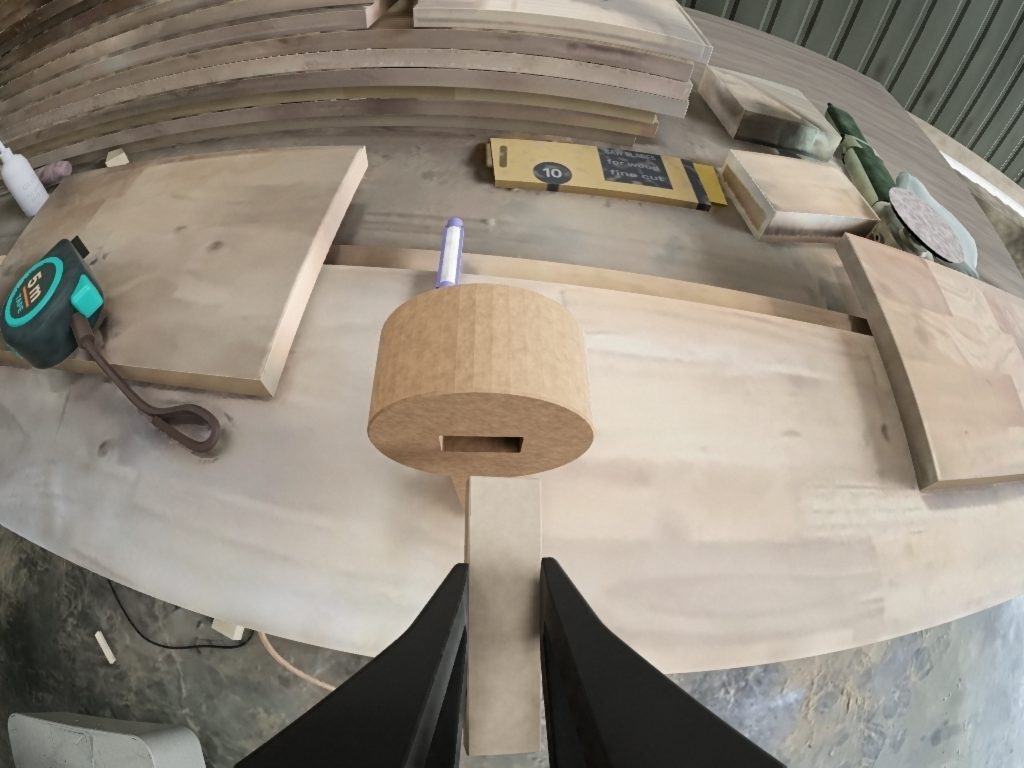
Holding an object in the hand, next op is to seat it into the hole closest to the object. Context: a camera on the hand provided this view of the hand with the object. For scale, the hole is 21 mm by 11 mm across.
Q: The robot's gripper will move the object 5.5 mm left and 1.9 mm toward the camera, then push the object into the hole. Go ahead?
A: Not yet. Swing the object's tail end 7° toward the camera, pivoting on its leading end. Turn it 8° counterclockwise, as seen from its tail end. Then make that move, and push it straight in.

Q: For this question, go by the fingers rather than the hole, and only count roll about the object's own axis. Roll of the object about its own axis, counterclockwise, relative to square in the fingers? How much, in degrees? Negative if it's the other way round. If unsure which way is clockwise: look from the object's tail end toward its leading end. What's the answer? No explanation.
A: -11

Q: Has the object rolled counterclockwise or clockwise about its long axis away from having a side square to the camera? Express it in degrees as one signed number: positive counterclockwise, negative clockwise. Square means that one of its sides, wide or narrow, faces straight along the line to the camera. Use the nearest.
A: -11

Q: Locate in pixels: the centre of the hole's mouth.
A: [481, 444]

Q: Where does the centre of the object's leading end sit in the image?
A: [502, 479]

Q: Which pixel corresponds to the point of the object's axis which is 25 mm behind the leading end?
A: [502, 578]

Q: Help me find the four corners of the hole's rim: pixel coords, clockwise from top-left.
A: [438, 435], [524, 437], [520, 452], [441, 451]

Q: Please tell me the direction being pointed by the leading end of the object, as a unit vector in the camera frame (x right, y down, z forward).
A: [0.00, -0.93, 0.37]

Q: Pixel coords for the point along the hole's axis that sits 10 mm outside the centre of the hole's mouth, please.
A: [480, 482]

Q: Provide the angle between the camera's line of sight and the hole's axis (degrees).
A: 68

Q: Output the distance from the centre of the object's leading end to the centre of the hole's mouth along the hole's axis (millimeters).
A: 8.8

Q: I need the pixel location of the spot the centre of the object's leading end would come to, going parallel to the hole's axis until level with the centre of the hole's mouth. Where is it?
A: [502, 447]
